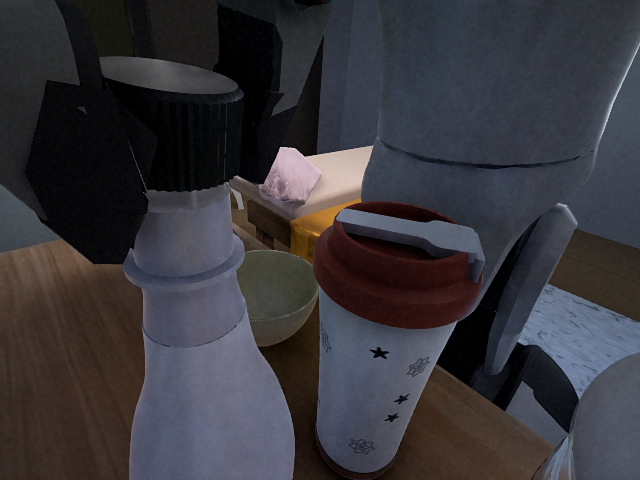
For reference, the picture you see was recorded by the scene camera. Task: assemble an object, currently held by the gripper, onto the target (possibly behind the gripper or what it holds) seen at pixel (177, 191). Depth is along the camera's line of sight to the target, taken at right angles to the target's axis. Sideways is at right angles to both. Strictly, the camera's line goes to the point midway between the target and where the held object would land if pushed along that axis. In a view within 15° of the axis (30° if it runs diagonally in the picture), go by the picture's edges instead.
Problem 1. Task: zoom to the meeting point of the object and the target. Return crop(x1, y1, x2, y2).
crop(80, 60, 290, 270)
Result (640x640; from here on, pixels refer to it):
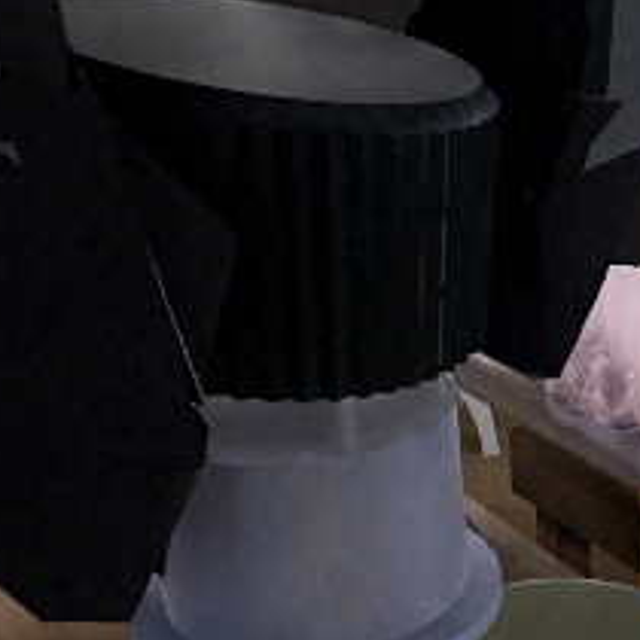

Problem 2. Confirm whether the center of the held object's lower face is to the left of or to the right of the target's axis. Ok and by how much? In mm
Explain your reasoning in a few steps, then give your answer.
Leading end at (285, 308), target at (296, 401)
Gap along the axis ≈ 8.0 mm
Pushed straight on, it lands at (299, 401)
Its miss has a component of 3.2 px to the right
Scale that way ≈ 12.87 px/mm
Offset = 3.2 / 12.87 = 0.2 mm
Answer: Right, 0.2 mm

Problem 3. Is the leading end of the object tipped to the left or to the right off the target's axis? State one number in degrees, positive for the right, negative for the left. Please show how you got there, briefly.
Leading end at (285, 308)
10 mm back along its center line: (277, 182)
If it were straight, that would be at (264, 176)
The difference has a component of 12.3 px to the right
At about 14.62 px/mm, that's 12.3 / 14.62 = 0.8 mm
Its back end leans asin(0.8 / 10) = 5° that way, so its leading end points to the left
Answer: -5

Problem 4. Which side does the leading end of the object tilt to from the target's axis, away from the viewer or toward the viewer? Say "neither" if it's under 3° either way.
Away

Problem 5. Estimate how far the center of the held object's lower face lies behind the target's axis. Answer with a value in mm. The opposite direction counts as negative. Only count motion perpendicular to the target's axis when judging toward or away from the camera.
-0.2
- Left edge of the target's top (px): (117, 415)
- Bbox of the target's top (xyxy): [121, 353, 454, 465]
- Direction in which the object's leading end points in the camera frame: [-0.21, 0.80, 0.56]
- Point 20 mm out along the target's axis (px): (255, 147)
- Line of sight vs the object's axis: 66°
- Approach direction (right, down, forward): [-0.07, 0.87, 0.49]
